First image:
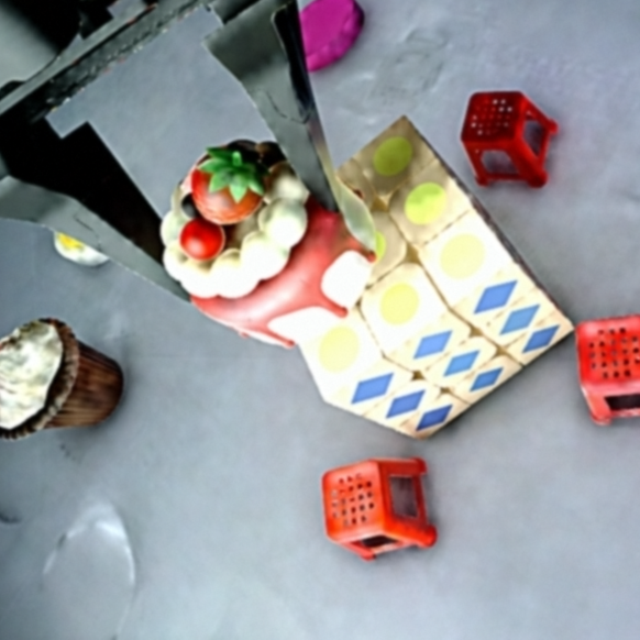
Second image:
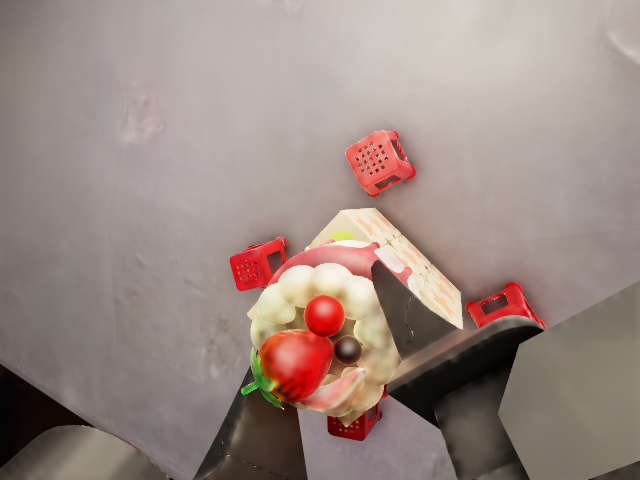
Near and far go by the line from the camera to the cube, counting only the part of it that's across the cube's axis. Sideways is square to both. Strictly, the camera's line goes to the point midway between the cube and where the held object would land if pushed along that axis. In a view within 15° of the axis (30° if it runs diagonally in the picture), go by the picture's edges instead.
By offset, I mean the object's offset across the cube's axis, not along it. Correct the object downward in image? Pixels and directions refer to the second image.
Yes

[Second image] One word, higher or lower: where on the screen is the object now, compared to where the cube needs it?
higher

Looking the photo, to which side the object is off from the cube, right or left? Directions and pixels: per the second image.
Right
